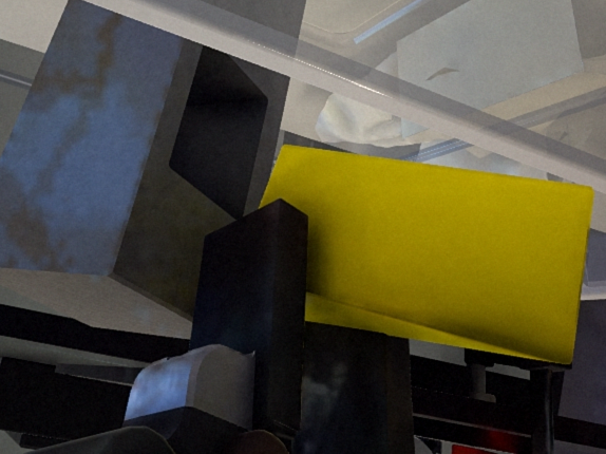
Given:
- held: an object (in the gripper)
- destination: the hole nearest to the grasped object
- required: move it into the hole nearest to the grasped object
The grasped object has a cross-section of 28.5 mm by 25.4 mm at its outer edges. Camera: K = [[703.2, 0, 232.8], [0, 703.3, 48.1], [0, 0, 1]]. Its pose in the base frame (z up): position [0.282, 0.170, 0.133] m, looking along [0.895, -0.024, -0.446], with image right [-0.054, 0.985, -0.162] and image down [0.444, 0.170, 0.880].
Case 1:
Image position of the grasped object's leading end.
[282, 231]
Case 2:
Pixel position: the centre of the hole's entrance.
[224, 128]
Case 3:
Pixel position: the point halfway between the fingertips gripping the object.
[301, 257]
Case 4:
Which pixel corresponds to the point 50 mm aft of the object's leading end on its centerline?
[536, 286]
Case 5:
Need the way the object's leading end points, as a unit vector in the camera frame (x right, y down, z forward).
[-0.83, -0.04, 0.56]
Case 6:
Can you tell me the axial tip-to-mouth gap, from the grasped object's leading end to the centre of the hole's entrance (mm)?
13.3 mm
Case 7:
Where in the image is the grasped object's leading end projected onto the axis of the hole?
[275, 125]
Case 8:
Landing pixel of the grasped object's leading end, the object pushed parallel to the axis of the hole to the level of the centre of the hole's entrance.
[229, 229]
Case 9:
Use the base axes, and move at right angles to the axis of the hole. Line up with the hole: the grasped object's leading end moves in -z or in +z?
-z
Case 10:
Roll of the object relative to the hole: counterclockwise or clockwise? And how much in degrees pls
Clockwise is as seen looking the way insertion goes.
clockwise, 3°
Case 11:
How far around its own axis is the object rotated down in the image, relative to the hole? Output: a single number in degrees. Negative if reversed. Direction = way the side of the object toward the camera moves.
-3
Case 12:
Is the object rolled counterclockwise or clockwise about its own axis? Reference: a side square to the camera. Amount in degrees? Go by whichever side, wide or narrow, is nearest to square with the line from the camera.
clockwise, 19°
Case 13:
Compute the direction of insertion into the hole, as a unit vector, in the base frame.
[0.57, -0.82, 0.00]
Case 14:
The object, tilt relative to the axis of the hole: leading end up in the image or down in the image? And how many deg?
up, 9°
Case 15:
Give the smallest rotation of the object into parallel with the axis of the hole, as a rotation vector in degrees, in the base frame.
[-7, -5, 3]
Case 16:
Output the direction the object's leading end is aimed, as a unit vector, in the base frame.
[0.53, -0.84, -0.15]
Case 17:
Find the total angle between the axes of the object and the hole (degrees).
9°
